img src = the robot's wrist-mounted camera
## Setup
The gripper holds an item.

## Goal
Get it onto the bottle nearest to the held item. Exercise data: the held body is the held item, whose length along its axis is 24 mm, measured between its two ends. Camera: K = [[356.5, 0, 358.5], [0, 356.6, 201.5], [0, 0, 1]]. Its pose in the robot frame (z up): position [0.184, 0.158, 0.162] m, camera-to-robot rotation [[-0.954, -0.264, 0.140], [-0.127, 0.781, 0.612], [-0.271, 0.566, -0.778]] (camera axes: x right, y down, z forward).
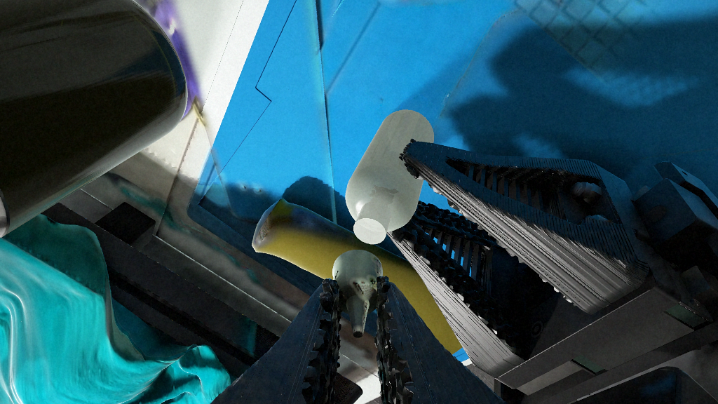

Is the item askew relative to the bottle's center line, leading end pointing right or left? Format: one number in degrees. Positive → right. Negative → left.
-13
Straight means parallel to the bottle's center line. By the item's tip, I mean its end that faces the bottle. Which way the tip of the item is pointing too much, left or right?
It points too much to the left.
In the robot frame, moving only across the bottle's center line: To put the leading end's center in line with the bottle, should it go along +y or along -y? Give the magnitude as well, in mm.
-y, 3 mm
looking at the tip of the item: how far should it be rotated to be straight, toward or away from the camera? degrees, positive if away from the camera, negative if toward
-11°
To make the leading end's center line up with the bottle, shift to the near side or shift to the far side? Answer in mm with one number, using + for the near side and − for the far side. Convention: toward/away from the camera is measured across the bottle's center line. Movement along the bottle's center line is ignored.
3
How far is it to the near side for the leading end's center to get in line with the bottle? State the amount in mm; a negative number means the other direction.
3
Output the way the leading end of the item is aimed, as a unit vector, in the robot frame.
[0.25, 0.16, -0.95]
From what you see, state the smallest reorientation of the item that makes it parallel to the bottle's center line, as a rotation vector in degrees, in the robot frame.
[-9, 15, 0]
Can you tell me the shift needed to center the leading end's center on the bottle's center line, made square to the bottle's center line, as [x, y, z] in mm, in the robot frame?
[0.5, -3.1, 0.0]
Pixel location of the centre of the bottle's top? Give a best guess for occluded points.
[369, 231]
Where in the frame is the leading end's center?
[357, 269]
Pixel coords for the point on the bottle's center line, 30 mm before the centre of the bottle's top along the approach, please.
[340, 305]
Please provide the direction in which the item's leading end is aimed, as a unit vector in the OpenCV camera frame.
[0.00, -0.48, 0.88]
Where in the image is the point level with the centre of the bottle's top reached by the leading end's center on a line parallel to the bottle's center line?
[369, 238]
